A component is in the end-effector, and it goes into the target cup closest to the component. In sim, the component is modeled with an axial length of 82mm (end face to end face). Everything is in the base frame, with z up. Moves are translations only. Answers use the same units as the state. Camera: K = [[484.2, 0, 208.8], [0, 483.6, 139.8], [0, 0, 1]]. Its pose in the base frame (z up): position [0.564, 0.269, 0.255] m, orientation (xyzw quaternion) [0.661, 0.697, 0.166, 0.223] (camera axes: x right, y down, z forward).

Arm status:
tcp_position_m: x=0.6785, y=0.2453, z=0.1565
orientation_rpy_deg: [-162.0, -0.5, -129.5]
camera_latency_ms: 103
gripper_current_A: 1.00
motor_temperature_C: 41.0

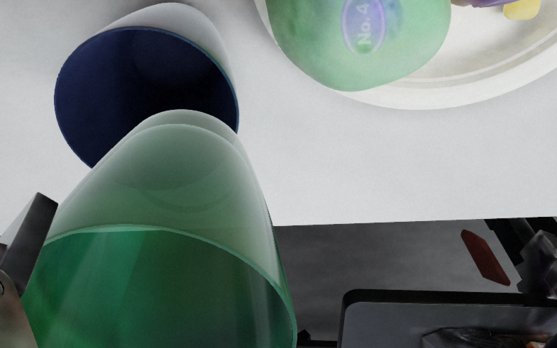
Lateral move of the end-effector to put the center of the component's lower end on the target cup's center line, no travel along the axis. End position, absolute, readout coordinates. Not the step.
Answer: x=0.6659, y=0.2269, z=0.1565
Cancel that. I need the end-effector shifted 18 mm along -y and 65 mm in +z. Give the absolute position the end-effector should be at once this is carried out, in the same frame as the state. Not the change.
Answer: x=0.6785, y=0.2273, z=0.2215
